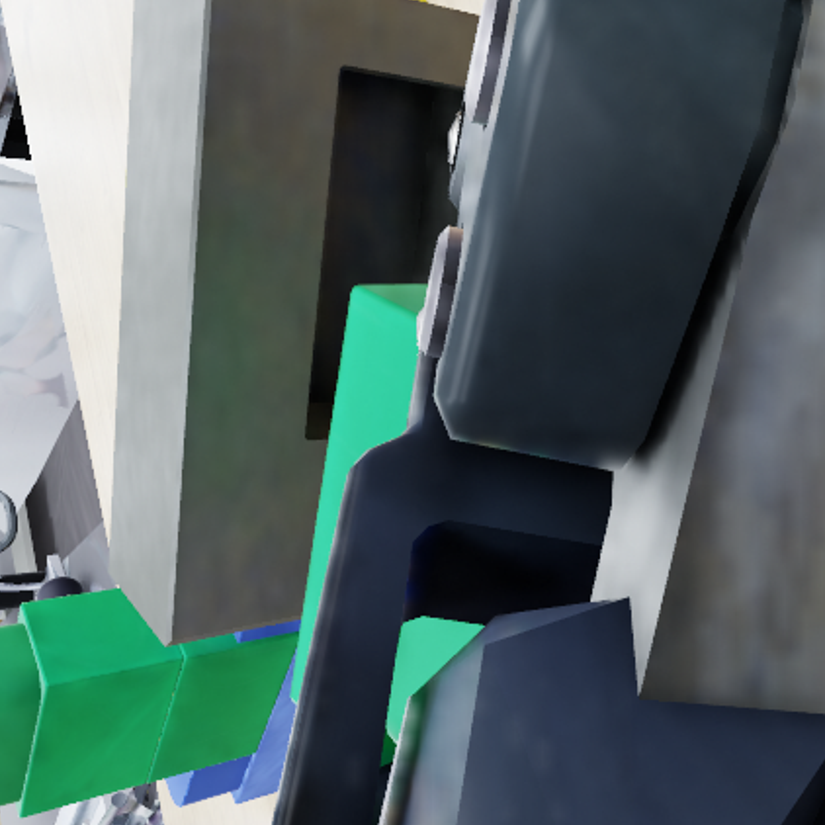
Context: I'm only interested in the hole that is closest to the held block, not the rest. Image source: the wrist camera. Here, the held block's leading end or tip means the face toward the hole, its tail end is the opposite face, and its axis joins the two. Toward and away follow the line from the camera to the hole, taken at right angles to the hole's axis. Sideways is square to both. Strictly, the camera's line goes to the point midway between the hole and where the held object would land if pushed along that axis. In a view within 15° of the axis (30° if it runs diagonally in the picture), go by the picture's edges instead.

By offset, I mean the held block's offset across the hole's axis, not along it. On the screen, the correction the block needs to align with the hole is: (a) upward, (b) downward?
(a) upward
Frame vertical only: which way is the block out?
Toward the bottom
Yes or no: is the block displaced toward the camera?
Yes
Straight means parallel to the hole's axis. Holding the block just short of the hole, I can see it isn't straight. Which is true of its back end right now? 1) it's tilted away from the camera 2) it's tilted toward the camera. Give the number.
1
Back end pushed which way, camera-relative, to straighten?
Toward the camera.
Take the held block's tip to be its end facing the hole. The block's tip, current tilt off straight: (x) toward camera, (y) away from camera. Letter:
x
